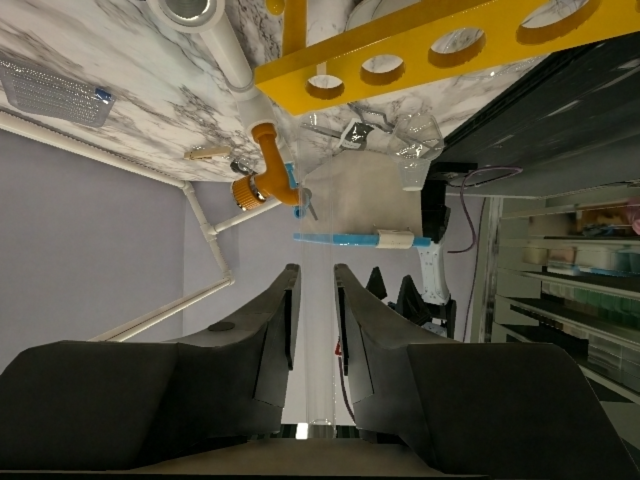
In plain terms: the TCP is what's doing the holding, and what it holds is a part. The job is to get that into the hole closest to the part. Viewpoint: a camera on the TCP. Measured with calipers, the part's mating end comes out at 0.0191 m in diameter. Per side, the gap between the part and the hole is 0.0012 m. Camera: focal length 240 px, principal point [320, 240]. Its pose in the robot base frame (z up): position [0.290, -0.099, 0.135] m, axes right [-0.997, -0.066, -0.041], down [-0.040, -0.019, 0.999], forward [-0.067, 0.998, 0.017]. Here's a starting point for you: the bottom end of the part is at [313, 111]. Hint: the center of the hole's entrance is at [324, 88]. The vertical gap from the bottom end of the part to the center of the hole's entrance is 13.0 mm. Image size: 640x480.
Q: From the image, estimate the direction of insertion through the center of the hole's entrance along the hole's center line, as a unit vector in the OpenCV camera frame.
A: [0.04, -1.00, -0.02]
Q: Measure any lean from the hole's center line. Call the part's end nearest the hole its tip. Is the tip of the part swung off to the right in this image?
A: No.
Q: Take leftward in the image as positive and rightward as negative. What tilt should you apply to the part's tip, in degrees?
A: -3.8°
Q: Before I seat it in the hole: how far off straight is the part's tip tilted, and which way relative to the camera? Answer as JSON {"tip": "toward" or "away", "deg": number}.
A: {"tip": "toward", "deg": 5.5}
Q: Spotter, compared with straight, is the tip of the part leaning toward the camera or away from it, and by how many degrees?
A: Toward the camera, 5.5°
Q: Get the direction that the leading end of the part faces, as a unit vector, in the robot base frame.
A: [0.07, -0.09, -0.99]
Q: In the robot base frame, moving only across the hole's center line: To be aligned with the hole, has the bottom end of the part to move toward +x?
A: no
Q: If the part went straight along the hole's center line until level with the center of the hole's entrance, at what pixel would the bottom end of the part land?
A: [314, 88]
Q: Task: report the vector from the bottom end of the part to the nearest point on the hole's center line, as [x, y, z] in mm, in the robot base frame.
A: [-5.8, -0.9, 0.0]
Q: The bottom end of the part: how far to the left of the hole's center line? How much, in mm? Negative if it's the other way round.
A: 6
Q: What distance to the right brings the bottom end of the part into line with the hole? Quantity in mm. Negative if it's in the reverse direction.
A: 6
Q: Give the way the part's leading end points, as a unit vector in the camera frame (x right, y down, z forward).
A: [-0.02, -0.99, -0.11]
